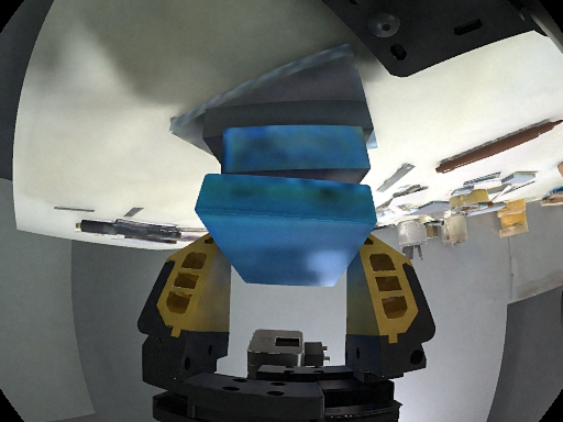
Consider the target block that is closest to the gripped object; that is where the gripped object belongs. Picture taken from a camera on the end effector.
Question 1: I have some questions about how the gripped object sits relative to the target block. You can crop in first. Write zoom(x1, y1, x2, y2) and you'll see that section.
zoom(150, 60, 450, 360)
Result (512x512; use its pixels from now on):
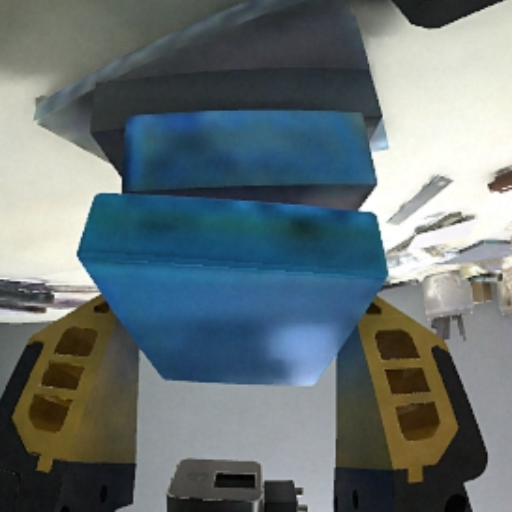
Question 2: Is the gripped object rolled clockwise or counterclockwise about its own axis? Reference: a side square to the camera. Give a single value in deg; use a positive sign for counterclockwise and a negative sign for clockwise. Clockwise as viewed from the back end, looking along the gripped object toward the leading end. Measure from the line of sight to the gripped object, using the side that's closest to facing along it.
1
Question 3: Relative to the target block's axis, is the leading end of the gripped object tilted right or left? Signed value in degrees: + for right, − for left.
5
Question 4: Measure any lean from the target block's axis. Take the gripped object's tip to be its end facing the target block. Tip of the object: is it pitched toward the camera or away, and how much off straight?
Away, 20°
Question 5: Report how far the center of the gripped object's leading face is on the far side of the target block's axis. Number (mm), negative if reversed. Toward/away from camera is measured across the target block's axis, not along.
0
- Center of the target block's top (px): [253, 227]
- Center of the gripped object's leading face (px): [237, 292]
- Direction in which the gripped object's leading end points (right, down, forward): [0.05, -0.84, 0.54]
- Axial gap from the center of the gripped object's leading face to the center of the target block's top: 22 mm
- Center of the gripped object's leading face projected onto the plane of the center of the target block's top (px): [234, 228]
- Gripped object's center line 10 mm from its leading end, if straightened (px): [239, 322]
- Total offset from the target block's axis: 7 mm
